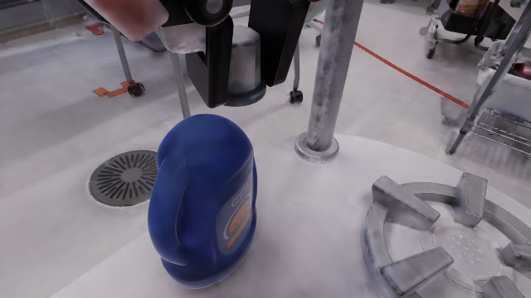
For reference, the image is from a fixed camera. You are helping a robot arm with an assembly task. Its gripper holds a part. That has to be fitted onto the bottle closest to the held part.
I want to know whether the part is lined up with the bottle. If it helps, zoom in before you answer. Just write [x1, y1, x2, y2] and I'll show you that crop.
[130, 0, 320, 190]
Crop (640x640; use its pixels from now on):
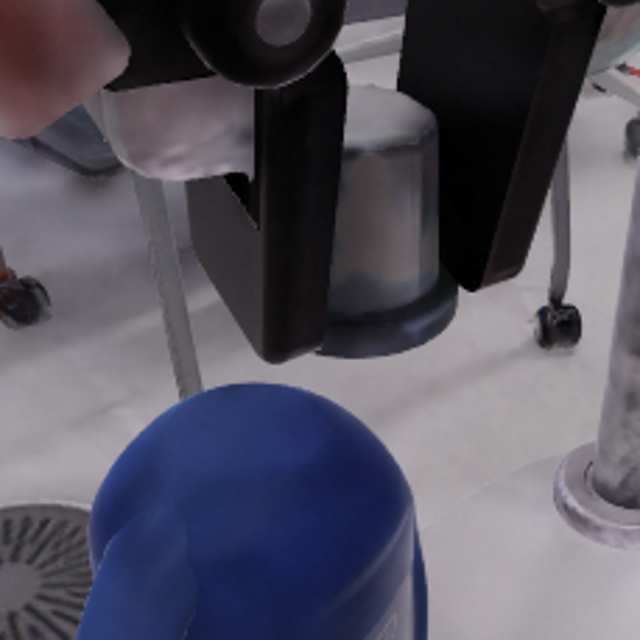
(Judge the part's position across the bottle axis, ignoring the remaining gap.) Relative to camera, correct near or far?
Far
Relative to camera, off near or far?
Near
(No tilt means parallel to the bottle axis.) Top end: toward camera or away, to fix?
away
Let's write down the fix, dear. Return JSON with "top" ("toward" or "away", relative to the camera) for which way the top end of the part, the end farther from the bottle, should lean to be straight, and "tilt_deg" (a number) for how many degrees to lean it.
{"top": "away", "tilt_deg": 2}
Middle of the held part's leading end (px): (353, 302)
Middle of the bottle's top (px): (244, 427)
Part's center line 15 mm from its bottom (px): (352, 190)
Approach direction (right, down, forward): [-0.05, 0.76, 0.65]
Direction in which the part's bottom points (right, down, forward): [-0.06, 0.74, 0.68]
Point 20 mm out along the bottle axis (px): (230, 303)
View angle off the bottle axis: 54 degrees
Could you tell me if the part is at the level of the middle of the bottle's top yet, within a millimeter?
No
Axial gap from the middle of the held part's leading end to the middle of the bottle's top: 22.8 mm
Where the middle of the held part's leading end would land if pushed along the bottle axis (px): (356, 446)
